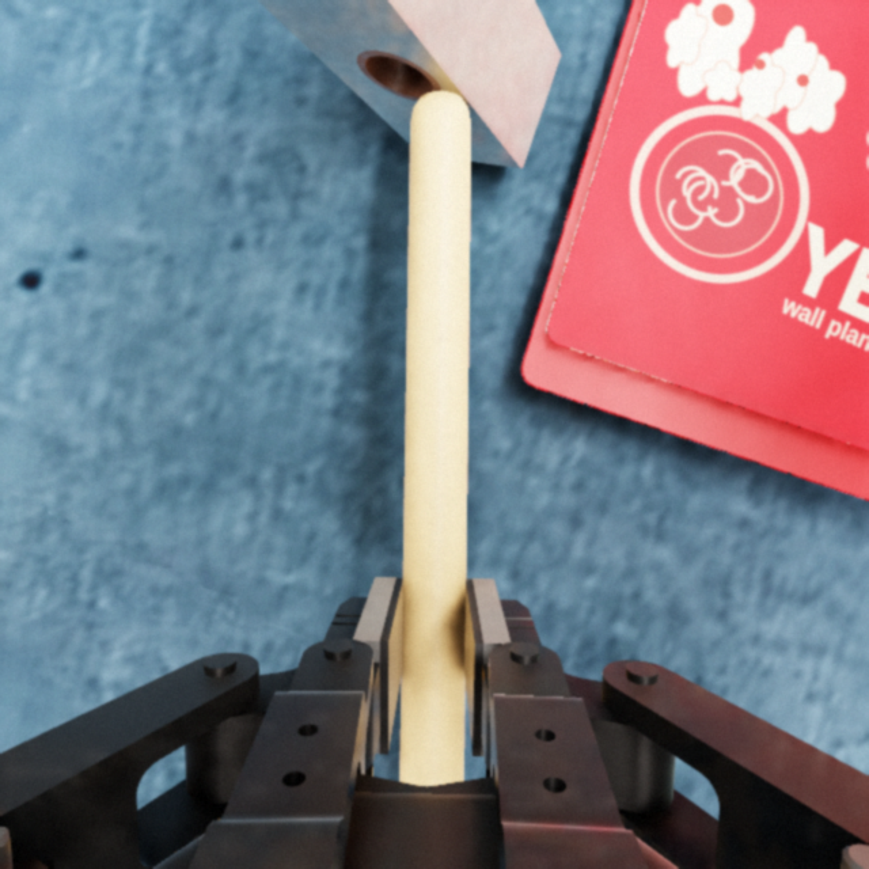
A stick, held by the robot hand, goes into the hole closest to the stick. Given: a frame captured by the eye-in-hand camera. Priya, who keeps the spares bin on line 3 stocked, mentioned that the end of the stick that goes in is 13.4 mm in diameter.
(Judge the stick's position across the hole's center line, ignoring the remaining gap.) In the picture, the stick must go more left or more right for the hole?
More left
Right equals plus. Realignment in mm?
-9.5 mm
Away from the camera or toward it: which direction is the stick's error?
Toward the camera.
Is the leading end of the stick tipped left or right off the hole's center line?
Left
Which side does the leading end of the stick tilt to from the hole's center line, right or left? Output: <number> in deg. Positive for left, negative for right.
18
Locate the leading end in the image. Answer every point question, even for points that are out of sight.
(441, 94)
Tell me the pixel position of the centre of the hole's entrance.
(399, 77)
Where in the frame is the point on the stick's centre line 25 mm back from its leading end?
(439, 214)
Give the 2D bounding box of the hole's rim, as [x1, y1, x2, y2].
[365, 56, 433, 97]
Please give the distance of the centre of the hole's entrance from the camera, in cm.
15.8 cm
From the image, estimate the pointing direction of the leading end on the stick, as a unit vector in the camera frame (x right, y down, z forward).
[0.01, -0.99, -0.11]
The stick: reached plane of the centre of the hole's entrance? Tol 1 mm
Yes
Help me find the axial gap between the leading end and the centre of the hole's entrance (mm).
0.8
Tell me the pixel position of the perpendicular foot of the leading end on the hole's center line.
(398, 81)
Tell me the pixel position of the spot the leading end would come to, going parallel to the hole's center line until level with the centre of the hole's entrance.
(442, 90)
